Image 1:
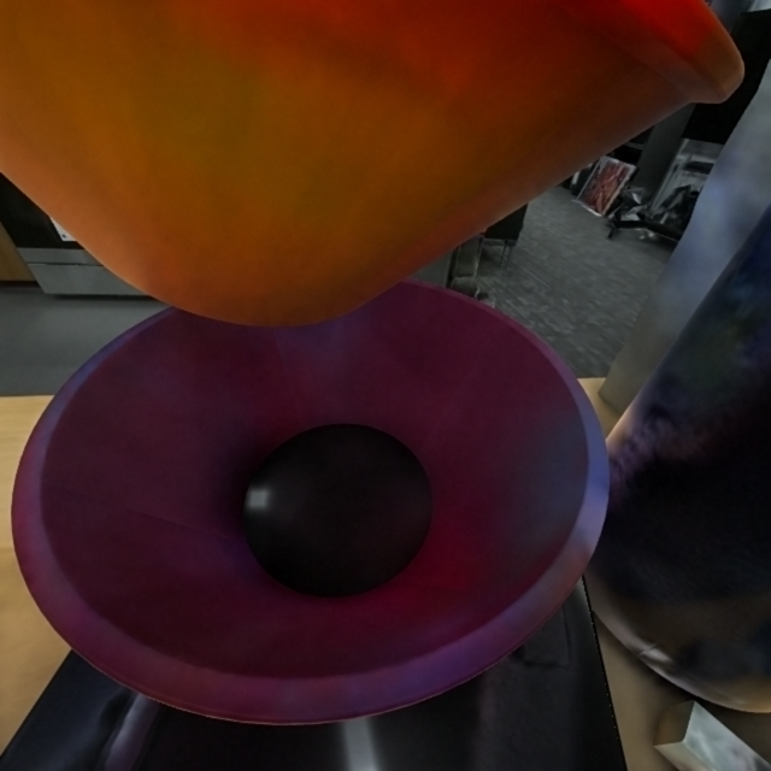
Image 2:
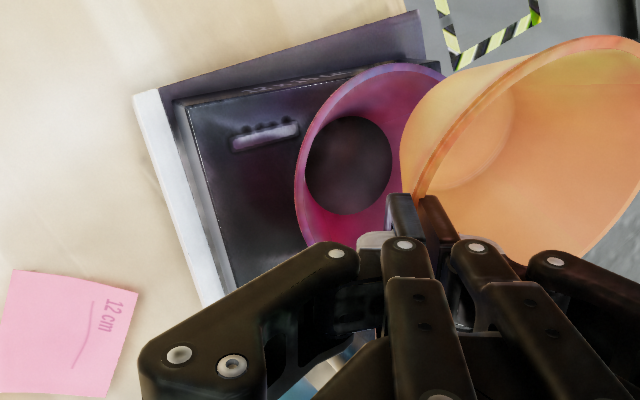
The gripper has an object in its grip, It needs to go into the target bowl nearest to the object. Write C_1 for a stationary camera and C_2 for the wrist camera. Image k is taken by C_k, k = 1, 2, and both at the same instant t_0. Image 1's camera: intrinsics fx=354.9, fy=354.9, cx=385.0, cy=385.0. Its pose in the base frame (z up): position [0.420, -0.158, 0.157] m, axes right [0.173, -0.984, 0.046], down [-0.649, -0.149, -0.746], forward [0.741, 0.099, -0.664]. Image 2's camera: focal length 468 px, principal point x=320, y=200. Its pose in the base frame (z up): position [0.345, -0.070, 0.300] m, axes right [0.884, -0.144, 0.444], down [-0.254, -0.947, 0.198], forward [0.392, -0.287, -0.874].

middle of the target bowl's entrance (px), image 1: x=337, y=377
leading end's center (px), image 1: x=250, y=232
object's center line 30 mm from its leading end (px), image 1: x=264, y=77
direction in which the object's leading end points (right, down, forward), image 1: [-0.36, 0.57, 0.74]
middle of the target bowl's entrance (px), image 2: x=400, y=181
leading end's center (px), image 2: x=456, y=132
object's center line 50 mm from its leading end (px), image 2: x=530, y=185
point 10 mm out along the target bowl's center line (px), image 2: x=411, y=184
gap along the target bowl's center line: 25.8 mm
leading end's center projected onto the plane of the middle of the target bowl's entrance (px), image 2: x=422, y=129
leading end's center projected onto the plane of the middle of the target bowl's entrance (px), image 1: x=269, y=326
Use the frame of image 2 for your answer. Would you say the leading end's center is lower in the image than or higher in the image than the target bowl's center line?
higher
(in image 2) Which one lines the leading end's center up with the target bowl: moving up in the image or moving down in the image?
down
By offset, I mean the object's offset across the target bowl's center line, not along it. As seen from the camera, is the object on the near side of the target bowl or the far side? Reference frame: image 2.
far
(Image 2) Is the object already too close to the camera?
No
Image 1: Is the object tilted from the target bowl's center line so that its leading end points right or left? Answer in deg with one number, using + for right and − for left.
-15
